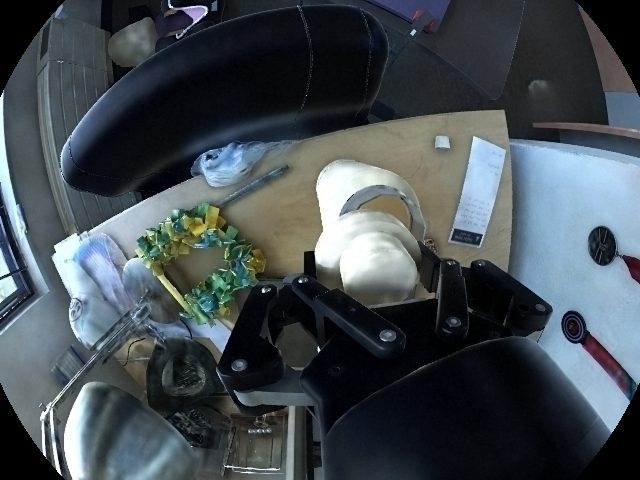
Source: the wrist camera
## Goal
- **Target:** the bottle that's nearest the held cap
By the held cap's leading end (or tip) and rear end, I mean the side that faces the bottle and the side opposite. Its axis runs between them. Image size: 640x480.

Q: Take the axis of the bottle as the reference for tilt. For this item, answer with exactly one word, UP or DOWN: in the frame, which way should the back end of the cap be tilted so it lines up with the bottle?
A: UP
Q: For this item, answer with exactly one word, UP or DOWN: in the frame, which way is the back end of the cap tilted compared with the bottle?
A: DOWN
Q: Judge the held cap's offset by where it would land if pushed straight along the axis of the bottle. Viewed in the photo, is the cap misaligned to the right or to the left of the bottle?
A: Left
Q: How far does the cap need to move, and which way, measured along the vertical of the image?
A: 12 mm toward the top
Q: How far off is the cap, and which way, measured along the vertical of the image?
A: 12 mm toward the bottom
